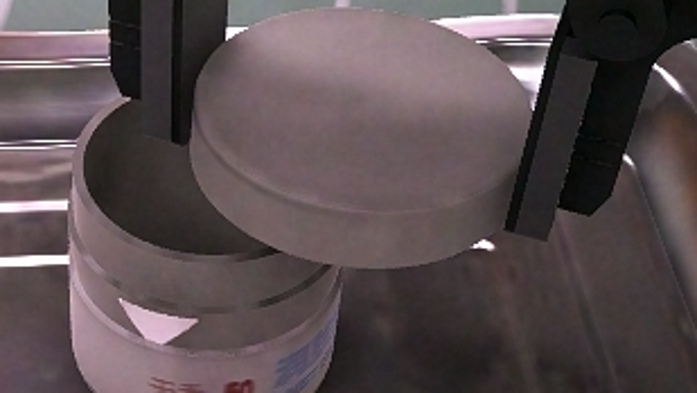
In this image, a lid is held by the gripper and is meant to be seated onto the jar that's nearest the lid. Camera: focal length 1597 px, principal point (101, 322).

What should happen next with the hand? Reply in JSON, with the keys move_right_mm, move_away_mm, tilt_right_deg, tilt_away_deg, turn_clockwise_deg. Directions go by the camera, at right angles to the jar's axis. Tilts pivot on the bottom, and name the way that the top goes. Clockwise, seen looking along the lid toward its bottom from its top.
{"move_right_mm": -23.3, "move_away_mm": 0.9, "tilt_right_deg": -1, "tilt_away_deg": -3, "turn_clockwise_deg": 0}
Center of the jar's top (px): (210, 163)
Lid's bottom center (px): (354, 158)
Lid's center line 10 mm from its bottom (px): (362, 108)
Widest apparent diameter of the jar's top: 280 px
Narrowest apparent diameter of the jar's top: 188 px
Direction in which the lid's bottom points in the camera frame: [-0.01, 0.71, 0.70]
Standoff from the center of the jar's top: 4.7 mm
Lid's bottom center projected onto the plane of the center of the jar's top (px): (351, 179)
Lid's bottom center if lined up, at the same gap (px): (211, 142)
